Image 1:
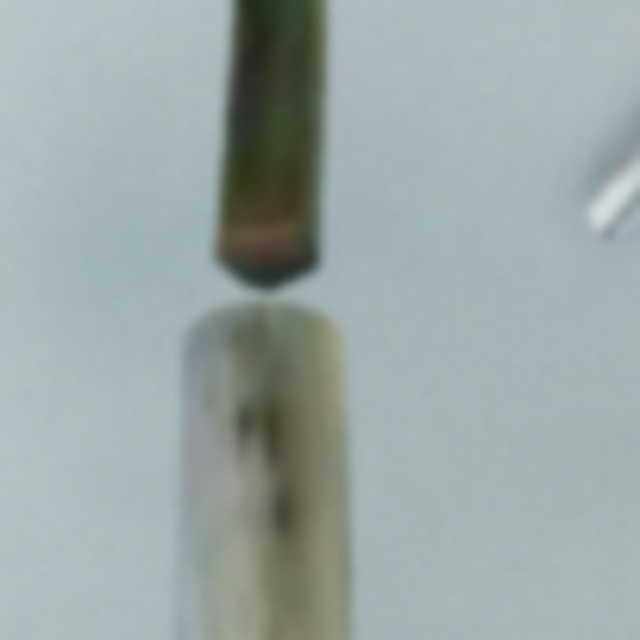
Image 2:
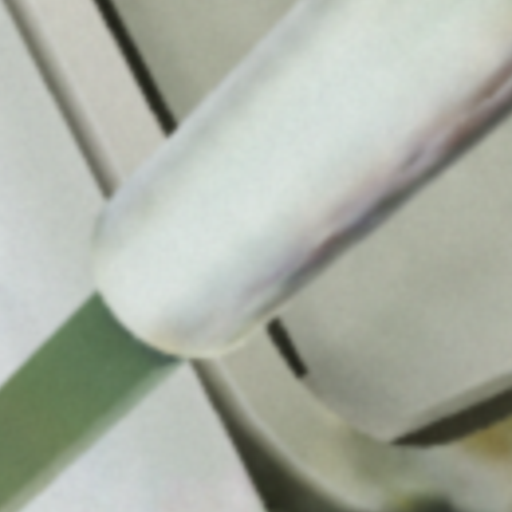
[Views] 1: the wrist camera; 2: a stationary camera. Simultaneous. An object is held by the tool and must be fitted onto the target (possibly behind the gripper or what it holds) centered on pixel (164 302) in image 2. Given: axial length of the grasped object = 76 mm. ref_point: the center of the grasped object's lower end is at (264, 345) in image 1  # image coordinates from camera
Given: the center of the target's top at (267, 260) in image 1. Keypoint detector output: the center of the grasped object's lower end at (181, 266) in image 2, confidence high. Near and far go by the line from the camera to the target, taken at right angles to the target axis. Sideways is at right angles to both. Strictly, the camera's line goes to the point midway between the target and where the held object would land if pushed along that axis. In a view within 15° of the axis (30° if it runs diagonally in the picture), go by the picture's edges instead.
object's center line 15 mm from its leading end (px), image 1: (264, 521)
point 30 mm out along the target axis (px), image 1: (263, 599)
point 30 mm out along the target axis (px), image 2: (433, 74)
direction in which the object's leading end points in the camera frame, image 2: [-0.50, 0.49, 0.72]
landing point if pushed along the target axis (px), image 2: (131, 309)
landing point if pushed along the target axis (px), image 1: (265, 282)
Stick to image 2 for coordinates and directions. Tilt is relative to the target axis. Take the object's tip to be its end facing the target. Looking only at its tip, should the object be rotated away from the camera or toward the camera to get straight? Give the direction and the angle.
Toward the camera, 6°
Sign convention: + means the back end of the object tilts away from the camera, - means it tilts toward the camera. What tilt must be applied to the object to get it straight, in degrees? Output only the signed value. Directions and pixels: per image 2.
+6
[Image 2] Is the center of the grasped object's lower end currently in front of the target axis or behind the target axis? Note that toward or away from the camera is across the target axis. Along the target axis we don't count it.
in front
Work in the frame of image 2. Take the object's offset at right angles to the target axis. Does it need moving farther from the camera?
Yes.
